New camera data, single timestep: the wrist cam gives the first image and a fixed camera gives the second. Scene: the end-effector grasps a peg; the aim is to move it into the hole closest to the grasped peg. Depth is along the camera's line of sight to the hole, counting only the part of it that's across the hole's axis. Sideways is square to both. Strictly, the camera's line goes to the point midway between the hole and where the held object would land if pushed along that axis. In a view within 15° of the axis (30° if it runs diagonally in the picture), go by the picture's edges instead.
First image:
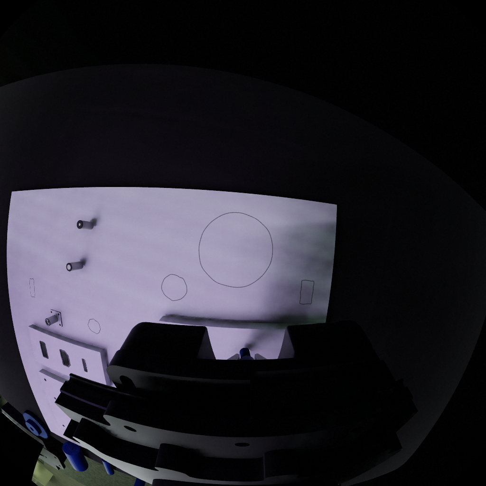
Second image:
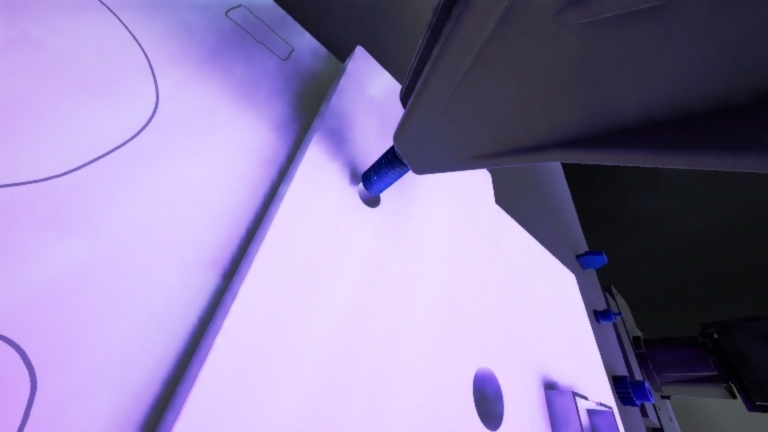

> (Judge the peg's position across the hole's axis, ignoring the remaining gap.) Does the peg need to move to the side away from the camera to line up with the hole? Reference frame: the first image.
Yes
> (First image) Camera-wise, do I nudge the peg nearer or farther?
farther
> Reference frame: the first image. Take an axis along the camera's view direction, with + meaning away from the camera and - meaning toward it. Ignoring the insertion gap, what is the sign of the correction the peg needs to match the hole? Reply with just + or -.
+
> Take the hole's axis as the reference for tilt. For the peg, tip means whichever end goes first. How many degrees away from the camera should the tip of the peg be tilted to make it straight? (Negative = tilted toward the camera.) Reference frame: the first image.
-4.3°
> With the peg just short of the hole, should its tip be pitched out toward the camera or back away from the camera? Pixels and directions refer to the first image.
Out toward the camera
